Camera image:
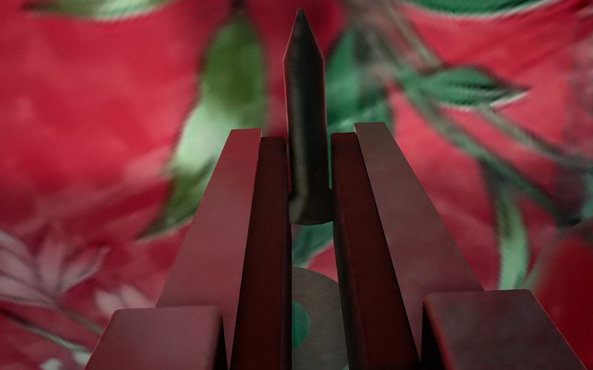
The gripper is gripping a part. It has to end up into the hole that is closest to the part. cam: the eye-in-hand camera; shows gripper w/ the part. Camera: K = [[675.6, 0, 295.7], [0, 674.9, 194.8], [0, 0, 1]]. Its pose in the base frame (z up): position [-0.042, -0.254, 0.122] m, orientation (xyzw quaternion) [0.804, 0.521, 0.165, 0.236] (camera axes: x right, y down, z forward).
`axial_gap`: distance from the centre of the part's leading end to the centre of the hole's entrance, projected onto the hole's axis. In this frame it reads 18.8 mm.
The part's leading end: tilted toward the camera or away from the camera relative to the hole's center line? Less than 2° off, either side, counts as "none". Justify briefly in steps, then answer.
If it were straight, the part would be seen about 55° from end-on
It's seen about 64° from end-on
Its rear end leans 64 - 55 = 9° away from the camera, so its leading end points toward the camera
Final answer: toward
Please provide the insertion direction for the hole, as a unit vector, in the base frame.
[0.93, -0.36, 0.00]
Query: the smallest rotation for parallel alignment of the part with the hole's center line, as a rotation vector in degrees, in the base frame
[3, 8, 0]
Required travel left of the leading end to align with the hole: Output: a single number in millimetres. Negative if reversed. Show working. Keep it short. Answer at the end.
Leading end at (311, 209), hole at (269, 324)
Gap along the axis ≈ 18.8 mm
Pushed straight in, it lands at (316, 321)
Its miss has a component of 47.0 px right
Scale that way ≈ 7.27 px/mm
Offset = 47.0 / 7.27 = 6.5 mm
Final answer: 6.5
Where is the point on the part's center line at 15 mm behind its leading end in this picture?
(305, 91)
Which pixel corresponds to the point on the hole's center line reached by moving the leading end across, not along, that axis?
(258, 213)
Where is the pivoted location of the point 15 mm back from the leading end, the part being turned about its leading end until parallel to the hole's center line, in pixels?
(306, 98)
